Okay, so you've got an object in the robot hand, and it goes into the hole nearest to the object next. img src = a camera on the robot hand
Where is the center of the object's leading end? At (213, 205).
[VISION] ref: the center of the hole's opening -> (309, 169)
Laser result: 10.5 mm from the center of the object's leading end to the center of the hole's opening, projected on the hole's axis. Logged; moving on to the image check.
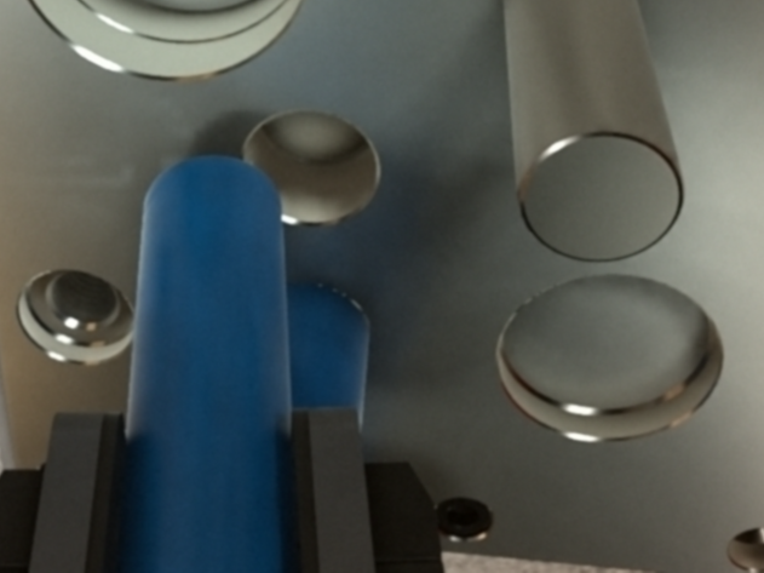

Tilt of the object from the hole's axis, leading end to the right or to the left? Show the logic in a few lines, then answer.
Leading end at (213, 205)
50 mm back along its center line: (207, 537)
If it were straight, that would be at (130, 496)
The difference has a component of 84.5 px to the right
At about 9.94 px/mm, that's 84.5 / 9.94 = 8.5 mm
Its tail end leans asin(8.5 / 50) = 10° that way, so its leading end points to the left
So: Left

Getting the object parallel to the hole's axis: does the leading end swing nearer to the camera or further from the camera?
Further

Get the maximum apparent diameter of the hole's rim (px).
134

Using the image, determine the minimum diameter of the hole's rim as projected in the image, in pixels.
109

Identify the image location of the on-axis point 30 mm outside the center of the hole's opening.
(283, 310)

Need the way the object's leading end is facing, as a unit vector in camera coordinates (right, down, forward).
[-0.02, -0.62, 0.79]

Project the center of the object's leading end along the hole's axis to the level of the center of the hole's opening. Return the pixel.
(225, 161)
